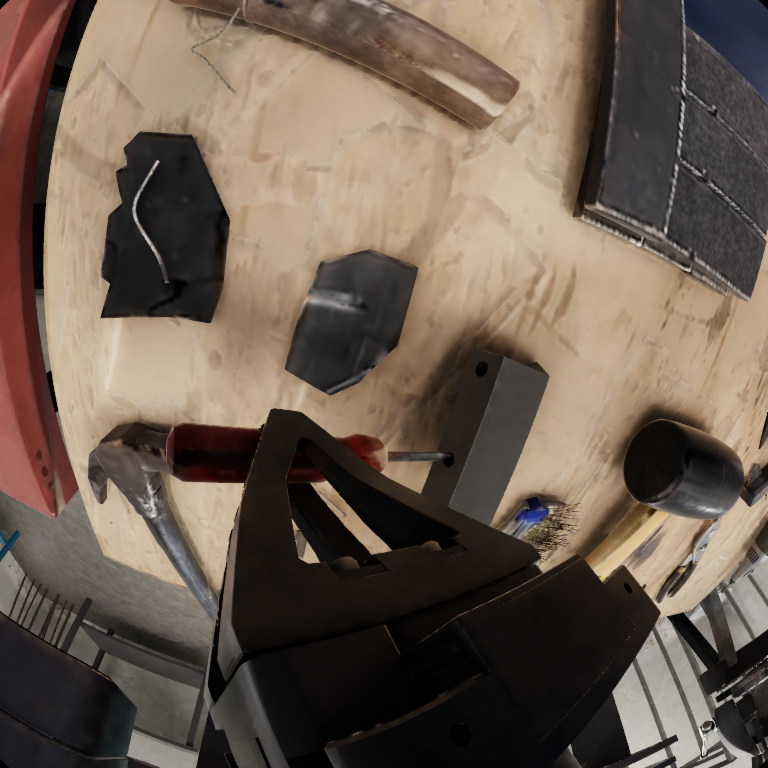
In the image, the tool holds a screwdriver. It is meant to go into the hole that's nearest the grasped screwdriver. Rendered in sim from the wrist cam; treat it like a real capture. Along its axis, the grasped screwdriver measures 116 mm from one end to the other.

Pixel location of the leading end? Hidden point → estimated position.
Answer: (450, 455)
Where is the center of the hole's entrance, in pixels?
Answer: (448, 459)
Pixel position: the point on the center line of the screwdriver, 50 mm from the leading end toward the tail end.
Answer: (357, 456)
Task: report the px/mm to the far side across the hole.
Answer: 1.5
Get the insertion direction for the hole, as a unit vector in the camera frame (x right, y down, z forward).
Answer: [0.81, 0.19, 0.56]
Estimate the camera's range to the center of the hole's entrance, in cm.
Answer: 17.3 cm
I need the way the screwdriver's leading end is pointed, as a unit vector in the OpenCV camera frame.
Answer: [0.79, 0.11, 0.60]
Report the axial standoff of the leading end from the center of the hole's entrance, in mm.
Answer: 2.8 mm
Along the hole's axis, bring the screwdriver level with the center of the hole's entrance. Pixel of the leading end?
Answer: (454, 455)
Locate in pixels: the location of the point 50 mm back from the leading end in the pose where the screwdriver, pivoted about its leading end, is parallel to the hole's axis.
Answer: (355, 445)
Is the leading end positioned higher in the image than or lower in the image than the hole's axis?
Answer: higher
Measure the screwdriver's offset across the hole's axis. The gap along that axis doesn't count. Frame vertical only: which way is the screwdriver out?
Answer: Toward the top
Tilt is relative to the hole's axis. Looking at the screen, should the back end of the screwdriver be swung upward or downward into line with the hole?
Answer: upward
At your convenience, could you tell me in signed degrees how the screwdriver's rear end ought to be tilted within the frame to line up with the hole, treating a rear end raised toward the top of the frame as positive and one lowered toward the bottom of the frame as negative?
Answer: +5°
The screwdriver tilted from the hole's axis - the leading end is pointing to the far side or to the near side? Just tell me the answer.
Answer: far side
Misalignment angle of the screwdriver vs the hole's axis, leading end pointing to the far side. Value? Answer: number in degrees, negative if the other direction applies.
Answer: +2
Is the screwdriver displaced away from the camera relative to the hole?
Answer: No
